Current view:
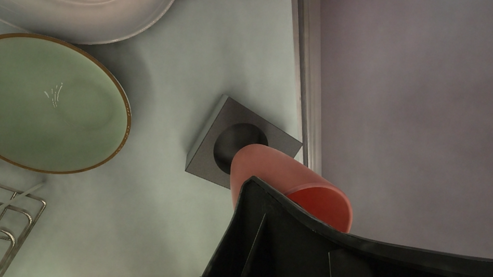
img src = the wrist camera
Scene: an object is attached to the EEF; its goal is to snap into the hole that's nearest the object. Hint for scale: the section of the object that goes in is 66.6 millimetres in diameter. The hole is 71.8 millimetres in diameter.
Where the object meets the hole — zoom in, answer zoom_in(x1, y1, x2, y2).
zoom_in(190, 80, 330, 220)
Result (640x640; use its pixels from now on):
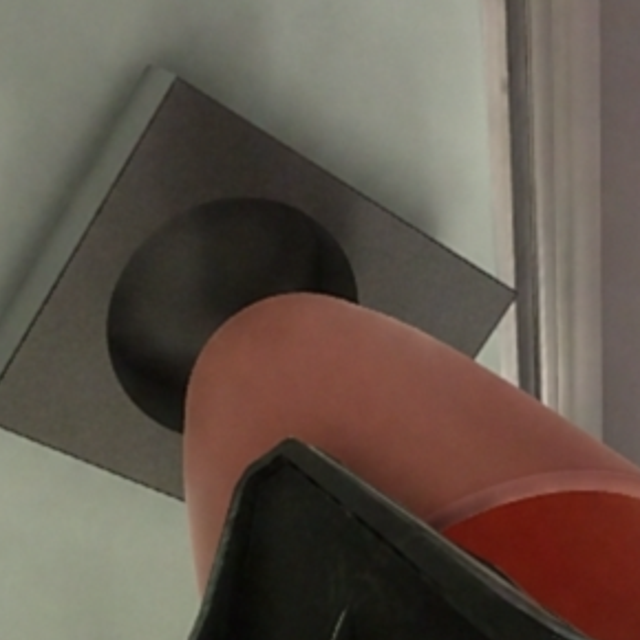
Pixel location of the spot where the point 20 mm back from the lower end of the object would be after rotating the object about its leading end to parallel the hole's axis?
[313, 424]
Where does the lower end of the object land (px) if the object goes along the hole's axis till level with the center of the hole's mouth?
[266, 356]
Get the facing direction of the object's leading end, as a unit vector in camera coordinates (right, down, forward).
[-0.26, -0.30, 0.92]
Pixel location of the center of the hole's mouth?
[237, 324]
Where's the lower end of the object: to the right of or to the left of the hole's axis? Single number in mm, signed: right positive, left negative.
+8
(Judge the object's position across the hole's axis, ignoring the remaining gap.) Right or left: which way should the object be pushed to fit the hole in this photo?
It should be pushed to the left.
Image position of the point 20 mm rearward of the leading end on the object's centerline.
[313, 425]
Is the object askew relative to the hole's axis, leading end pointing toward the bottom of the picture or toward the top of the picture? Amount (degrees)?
Up, 0.8°
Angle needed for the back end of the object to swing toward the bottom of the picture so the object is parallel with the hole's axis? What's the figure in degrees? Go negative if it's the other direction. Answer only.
-0.8
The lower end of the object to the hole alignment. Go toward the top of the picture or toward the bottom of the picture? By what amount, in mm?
Up, 11 mm
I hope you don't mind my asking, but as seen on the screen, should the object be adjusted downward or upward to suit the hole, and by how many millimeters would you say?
Upward, 11 mm
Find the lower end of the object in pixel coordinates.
[288, 388]
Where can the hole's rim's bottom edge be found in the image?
[238, 439]
